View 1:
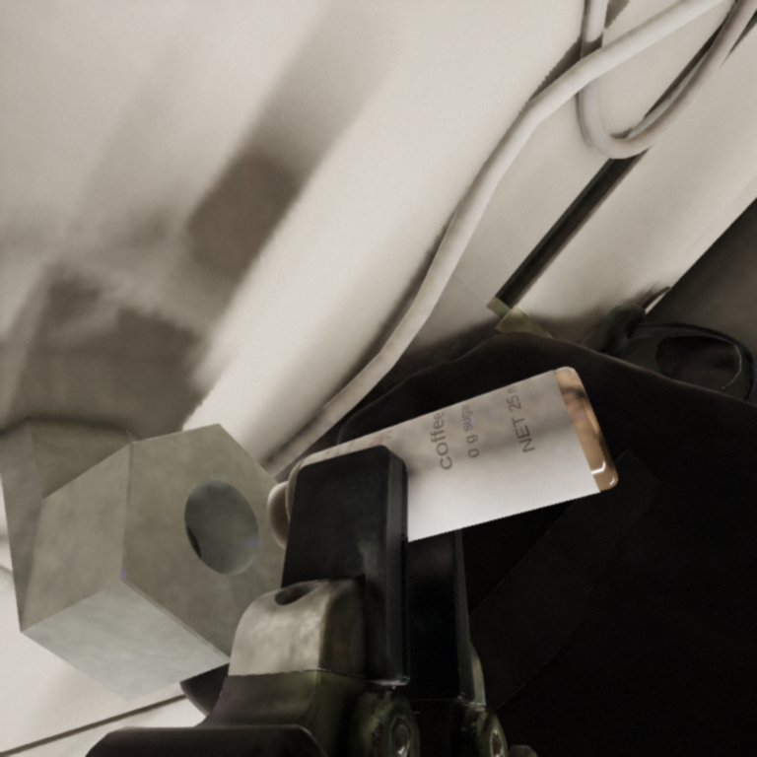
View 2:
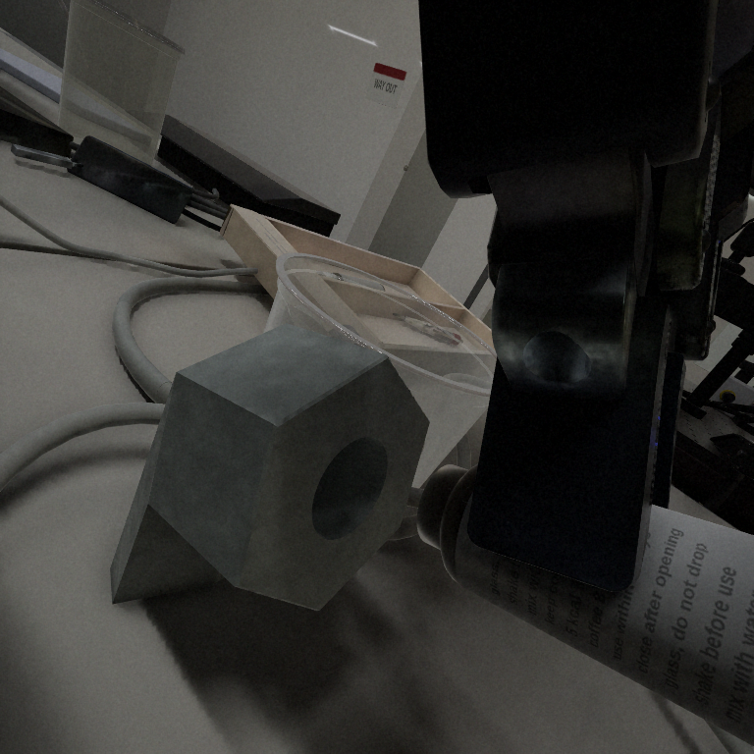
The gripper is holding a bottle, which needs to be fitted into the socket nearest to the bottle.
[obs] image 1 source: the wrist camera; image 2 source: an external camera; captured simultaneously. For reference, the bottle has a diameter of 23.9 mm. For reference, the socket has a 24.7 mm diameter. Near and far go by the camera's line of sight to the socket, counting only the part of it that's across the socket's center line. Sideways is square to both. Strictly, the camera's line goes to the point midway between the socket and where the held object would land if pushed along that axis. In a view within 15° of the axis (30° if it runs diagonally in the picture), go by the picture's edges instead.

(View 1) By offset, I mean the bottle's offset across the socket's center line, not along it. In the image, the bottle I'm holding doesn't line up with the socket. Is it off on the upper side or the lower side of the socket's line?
lower

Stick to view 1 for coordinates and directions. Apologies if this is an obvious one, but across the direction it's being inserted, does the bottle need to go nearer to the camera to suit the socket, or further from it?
further

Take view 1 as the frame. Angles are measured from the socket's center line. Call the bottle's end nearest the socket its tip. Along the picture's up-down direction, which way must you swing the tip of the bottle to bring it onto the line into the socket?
Downward

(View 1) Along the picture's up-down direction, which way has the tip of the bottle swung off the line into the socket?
Upward

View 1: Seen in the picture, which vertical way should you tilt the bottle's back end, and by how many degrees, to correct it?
Up, 8°
